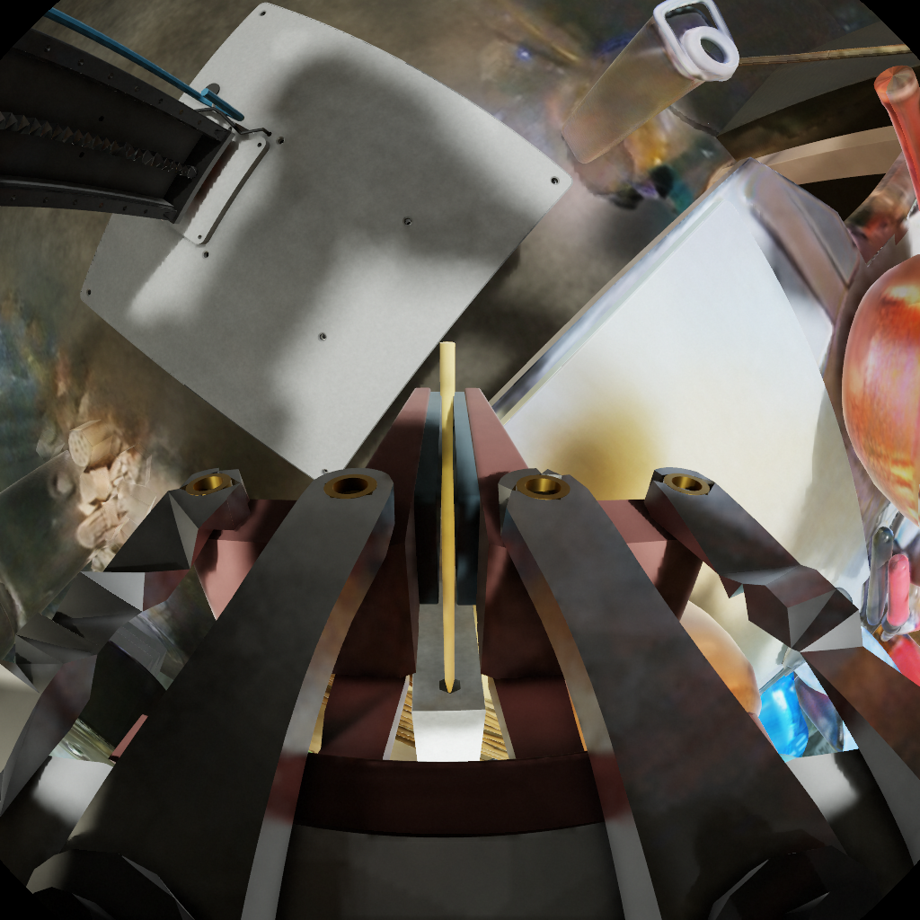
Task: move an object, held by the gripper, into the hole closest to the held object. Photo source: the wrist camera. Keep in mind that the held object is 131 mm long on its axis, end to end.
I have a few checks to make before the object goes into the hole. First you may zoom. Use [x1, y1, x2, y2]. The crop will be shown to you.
[400, 640, 500, 740]
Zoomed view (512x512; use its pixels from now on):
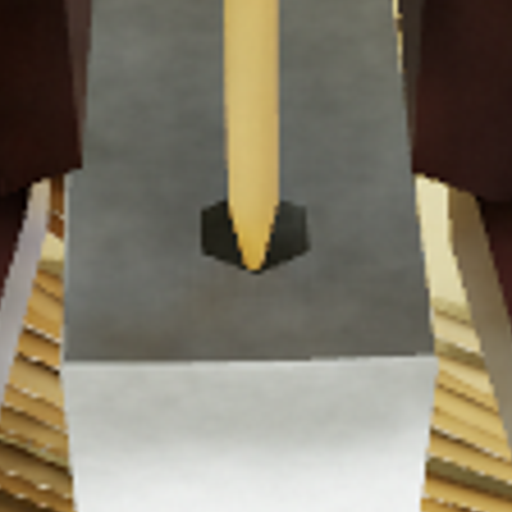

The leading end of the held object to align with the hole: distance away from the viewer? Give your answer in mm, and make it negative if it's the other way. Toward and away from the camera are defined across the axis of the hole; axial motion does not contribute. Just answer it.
5.0

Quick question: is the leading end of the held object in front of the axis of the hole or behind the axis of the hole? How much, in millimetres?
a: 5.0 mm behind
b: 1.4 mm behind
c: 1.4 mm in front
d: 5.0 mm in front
d

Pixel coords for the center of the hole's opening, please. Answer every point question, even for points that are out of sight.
(254, 231)

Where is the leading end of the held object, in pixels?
(253, 262)

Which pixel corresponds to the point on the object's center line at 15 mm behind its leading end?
(252, 148)

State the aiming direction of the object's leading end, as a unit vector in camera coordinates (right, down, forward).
[-0.01, 0.92, 0.38]

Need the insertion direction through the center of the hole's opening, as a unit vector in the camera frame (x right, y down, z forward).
[-0.02, 0.92, 0.39]

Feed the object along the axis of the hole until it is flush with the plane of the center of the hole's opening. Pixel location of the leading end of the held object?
(253, 278)
